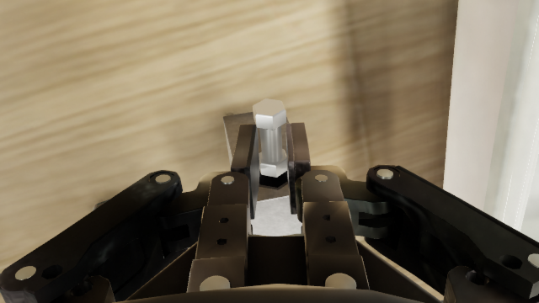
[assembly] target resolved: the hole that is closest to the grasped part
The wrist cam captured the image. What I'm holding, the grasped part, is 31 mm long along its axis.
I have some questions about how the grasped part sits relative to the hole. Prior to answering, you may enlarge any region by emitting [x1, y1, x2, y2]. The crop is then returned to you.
[200, 50, 360, 210]
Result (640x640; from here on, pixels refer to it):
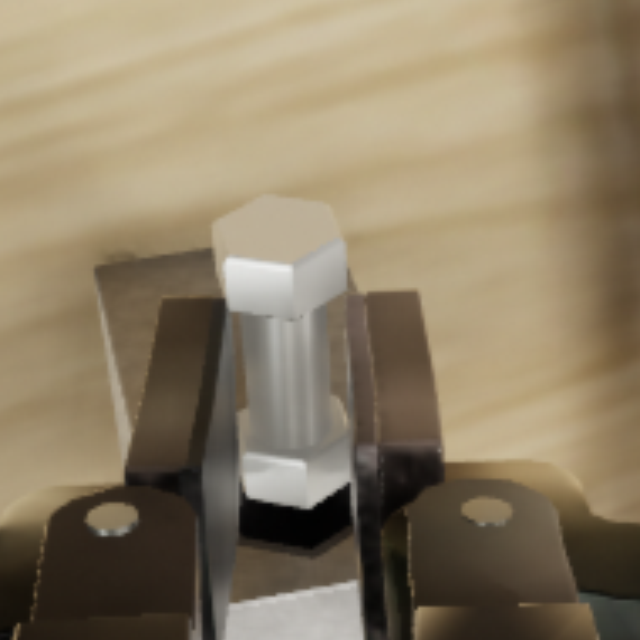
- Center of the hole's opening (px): (296,502)
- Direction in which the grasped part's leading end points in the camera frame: [0.06, 0.77, 0.63]
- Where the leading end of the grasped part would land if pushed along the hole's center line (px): (301,542)
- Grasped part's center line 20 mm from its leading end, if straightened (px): (283,318)
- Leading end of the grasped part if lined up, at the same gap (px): (291,432)
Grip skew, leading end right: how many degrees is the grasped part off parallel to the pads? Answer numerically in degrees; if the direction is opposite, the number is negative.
+0.1
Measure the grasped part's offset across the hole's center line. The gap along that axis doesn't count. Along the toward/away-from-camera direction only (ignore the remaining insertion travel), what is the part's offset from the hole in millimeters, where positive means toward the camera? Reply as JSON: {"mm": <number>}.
{"mm": 6.7}
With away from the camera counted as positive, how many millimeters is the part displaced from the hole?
-6.7 mm
